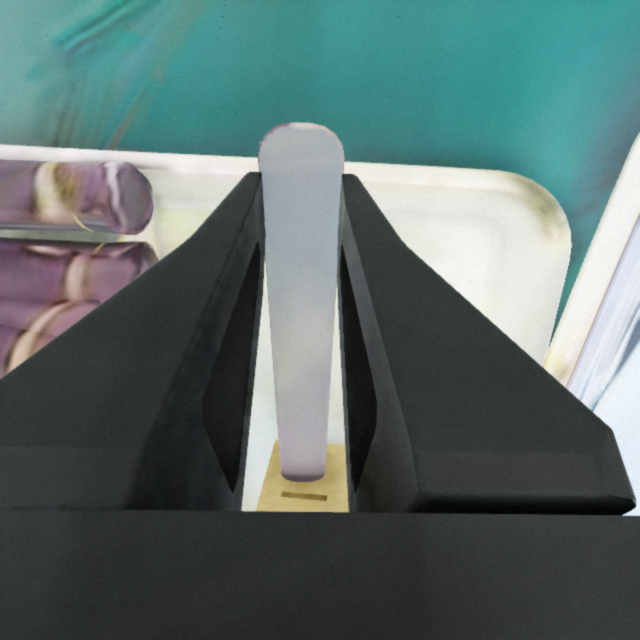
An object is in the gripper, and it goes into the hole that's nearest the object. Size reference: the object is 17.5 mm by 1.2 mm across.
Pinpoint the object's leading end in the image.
[302, 480]

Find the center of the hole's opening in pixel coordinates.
[303, 496]

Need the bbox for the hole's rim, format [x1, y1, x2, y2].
[280, 491, 327, 501]

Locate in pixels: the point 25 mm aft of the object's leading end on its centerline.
[302, 449]

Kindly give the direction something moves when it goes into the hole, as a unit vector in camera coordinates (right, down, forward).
[0.07, 0.79, 0.61]

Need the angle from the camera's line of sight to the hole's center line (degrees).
34

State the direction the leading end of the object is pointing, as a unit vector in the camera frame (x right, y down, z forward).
[-0.02, 0.69, 0.72]

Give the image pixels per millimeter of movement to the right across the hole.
2.5

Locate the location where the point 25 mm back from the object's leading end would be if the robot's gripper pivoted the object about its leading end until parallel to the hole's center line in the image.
[296, 441]

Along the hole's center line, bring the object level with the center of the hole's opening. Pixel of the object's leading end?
[303, 483]

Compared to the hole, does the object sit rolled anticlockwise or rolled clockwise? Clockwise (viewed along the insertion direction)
anticlockwise

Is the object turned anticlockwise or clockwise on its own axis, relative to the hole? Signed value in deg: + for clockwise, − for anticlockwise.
-8

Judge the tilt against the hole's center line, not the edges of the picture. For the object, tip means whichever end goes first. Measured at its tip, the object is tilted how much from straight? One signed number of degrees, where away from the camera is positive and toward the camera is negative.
+9°

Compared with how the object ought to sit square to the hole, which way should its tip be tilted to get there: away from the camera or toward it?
Toward it

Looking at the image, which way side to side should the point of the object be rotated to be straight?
Right

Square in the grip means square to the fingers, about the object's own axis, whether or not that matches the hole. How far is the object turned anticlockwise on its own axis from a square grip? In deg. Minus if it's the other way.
0

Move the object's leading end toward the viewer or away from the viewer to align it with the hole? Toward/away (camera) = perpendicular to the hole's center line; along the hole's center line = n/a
toward
